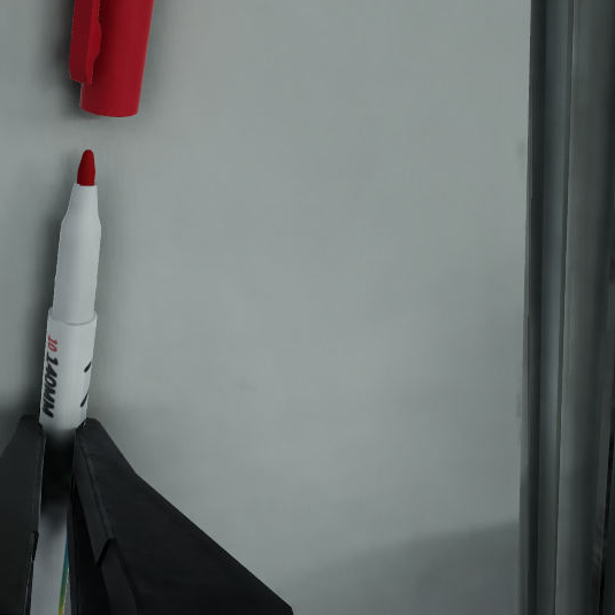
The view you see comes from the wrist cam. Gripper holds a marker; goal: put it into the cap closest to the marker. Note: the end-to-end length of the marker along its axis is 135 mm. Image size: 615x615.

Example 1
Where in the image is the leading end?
[88, 149]

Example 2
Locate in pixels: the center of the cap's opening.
[108, 109]

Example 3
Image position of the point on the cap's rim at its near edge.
[108, 116]

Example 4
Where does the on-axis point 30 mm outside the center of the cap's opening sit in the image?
[93, 254]

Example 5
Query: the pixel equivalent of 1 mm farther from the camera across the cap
1.3

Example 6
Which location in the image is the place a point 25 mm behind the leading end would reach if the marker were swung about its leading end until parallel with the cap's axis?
[76, 268]

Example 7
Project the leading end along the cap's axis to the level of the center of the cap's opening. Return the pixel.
[92, 110]

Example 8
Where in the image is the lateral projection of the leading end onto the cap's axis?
[104, 148]

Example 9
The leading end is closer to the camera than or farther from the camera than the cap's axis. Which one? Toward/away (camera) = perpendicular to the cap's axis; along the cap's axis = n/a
Closer

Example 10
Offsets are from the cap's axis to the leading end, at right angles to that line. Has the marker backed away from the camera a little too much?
No

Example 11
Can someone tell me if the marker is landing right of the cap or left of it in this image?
It's landing left of it.

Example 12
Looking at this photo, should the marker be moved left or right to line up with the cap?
It should be moved right.

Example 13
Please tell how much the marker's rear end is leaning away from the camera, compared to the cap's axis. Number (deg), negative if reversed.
-1

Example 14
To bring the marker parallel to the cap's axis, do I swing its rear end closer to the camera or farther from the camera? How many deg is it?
1° farther
